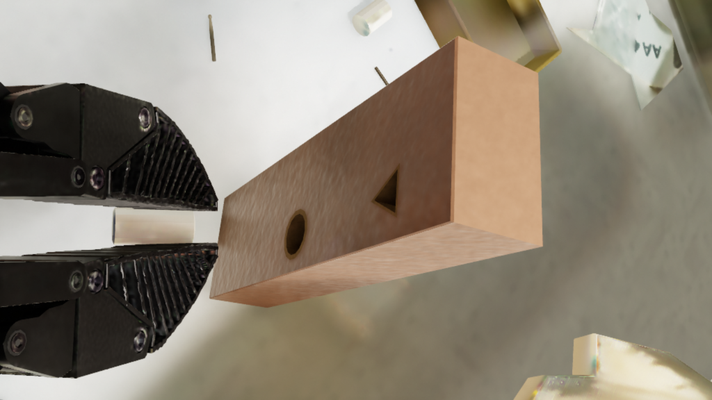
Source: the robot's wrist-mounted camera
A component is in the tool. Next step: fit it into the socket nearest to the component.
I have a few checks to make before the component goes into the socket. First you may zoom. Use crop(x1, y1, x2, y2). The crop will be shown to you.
crop(70, 100, 370, 400)
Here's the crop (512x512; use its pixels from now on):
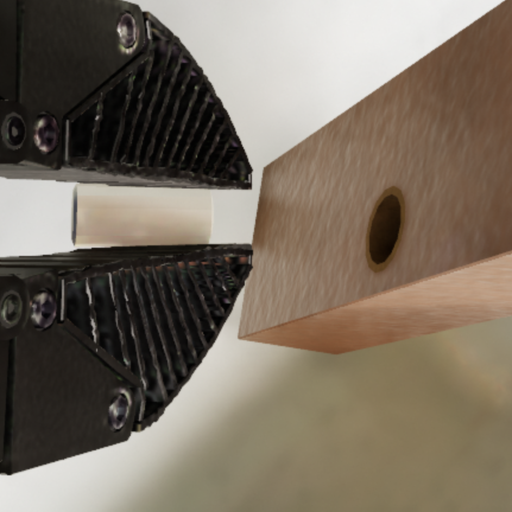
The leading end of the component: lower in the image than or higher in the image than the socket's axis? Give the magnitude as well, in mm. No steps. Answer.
lower, 4.9 mm
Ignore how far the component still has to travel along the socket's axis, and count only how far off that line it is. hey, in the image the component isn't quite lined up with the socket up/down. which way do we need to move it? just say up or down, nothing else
up
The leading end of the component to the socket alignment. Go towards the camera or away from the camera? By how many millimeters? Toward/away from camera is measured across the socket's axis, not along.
towards, 11.8 mm
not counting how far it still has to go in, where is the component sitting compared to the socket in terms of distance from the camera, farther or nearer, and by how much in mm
farther, 11.8 mm
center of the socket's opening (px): (384, 229)
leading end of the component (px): (209, 216)
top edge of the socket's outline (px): (392, 194)
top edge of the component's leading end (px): (210, 185)
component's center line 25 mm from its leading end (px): (73, 215)
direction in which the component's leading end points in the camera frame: [0.91, 0.03, 0.42]
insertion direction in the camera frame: [0.85, 0.23, 0.48]
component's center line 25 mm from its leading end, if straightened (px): (78, 188)
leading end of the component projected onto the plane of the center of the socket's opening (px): (357, 247)
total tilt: 13 degrees
